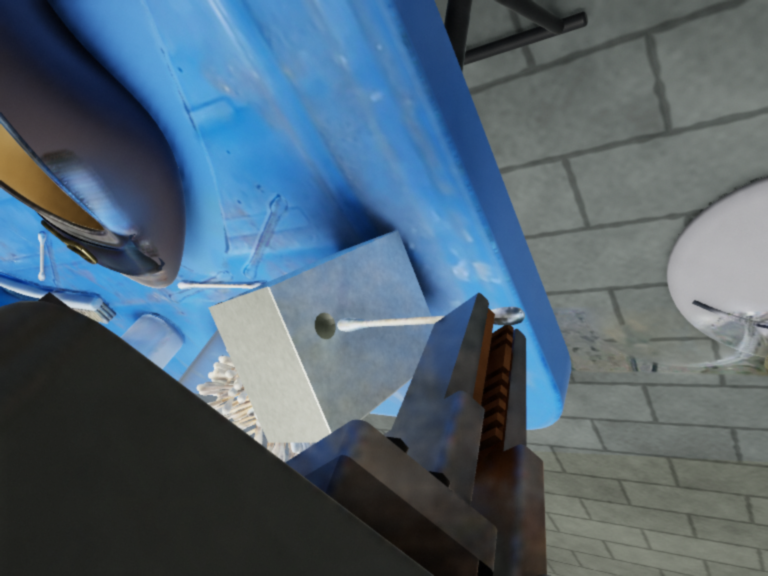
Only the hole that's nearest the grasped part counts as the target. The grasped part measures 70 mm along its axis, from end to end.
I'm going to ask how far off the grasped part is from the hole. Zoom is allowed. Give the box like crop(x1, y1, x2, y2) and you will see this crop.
crop(290, 250, 400, 360)
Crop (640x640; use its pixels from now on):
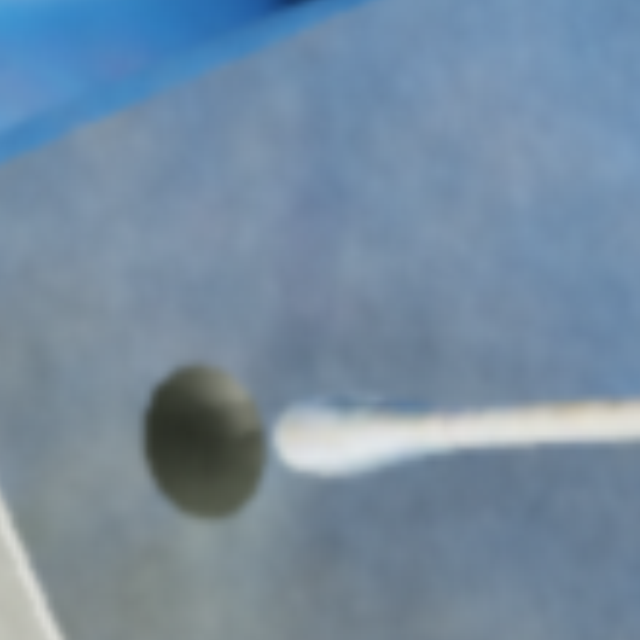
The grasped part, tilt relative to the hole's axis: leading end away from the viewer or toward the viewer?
Away
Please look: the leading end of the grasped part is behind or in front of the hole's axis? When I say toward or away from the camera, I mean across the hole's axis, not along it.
Behind
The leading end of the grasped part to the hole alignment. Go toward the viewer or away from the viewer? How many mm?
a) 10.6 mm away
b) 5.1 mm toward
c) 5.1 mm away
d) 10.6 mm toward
b
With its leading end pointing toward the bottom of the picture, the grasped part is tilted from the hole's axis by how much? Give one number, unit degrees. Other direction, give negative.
-6
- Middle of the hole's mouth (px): (205, 442)
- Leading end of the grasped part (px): (288, 436)
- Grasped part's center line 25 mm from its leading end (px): (589, 420)
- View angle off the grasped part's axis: 39 deg
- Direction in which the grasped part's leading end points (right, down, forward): [-0.69, 0.08, 0.72]
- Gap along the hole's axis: 1.3 mm
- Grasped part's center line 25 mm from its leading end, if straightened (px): (600, 364)
